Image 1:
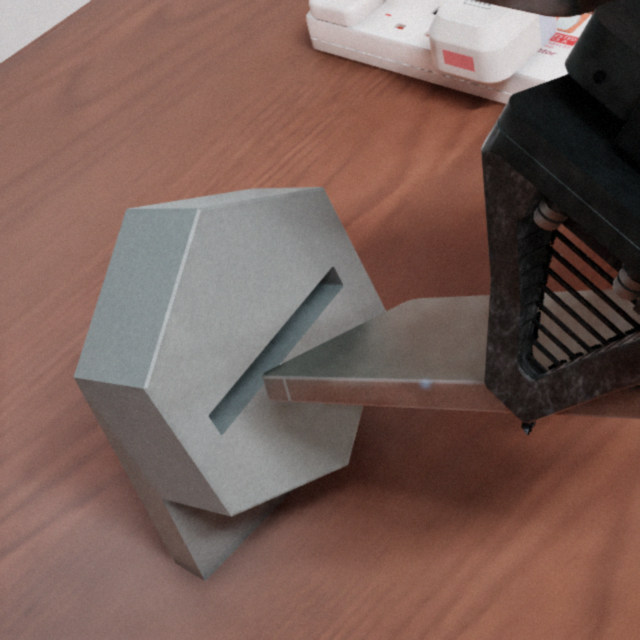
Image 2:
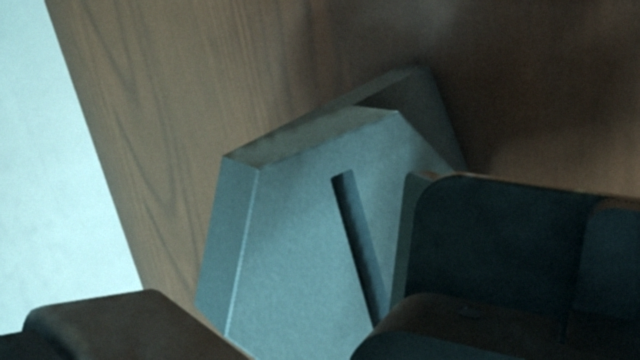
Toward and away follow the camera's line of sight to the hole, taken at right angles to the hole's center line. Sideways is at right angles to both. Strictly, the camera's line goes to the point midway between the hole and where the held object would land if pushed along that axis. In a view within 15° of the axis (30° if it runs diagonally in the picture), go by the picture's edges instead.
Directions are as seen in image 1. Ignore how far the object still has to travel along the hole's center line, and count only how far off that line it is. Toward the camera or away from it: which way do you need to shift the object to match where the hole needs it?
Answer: Toward

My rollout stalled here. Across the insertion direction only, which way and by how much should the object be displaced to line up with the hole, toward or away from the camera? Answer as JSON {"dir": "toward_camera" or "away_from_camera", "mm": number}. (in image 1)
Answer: {"dir": "toward_camera", "mm": 3.0}

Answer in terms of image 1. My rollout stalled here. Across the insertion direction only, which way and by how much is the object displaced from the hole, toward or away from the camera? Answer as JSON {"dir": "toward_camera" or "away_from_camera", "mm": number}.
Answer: {"dir": "away_from_camera", "mm": 3.0}

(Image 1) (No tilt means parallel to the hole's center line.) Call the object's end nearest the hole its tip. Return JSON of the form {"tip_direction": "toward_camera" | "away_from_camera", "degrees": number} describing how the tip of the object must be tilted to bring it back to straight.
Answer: {"tip_direction": "toward_camera", "degrees": 5}

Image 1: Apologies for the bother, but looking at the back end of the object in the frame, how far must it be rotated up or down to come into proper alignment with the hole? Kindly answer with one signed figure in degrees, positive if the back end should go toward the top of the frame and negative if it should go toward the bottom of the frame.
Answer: -4°

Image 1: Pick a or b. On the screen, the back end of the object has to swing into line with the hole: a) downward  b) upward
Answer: a

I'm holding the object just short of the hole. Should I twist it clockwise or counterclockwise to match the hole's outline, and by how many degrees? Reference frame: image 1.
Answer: Counterclockwise, 22 degrees.

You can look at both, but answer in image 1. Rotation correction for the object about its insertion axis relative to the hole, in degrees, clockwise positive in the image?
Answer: -22

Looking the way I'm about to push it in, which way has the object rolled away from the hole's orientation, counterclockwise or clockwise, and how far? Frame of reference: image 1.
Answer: Clockwise, 22°.

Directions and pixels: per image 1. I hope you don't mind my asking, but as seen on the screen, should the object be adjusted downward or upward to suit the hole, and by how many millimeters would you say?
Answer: Downward, 2.4 mm

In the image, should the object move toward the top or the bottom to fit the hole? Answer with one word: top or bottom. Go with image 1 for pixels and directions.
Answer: bottom
